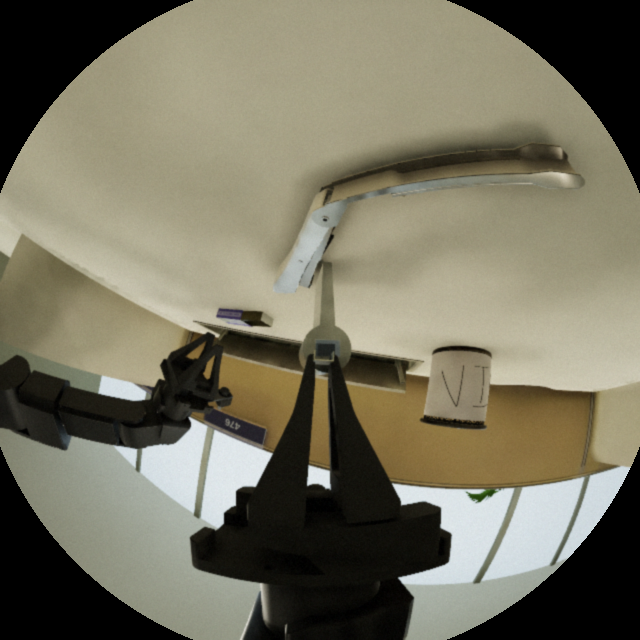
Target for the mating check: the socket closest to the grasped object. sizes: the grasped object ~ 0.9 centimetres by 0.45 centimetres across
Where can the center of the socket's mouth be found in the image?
(327, 348)
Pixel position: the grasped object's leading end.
(321, 360)
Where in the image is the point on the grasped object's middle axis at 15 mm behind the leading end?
(322, 357)
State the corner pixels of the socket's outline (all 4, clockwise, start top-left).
(315, 339), (339, 340), (339, 356), (315, 355)
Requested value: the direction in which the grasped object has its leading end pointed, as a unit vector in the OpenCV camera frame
[-0.04, 0.25, 0.97]
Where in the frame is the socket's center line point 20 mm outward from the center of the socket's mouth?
(335, 342)
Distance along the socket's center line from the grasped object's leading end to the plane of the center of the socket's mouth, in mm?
Can't tell exactly when looking along the axis: probably 0 to 3 mm. A look from the side would settle it.
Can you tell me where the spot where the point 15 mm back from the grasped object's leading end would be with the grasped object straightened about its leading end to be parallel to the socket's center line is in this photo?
(326, 357)
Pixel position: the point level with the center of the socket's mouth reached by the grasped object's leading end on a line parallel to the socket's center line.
(321, 360)
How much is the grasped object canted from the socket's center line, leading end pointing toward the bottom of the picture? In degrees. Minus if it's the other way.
0
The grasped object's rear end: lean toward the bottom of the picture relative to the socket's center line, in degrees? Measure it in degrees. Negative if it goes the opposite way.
0
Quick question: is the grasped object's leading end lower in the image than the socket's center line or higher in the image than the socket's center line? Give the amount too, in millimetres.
7.1 mm lower
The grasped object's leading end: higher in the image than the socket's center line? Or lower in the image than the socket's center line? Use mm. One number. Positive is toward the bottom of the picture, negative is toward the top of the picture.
7.1
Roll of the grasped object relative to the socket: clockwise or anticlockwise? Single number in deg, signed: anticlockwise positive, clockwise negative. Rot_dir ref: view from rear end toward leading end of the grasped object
-3
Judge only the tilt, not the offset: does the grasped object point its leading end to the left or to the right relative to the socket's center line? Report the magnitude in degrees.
6° right
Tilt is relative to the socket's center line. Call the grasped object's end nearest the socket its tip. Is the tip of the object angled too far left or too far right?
Too far right
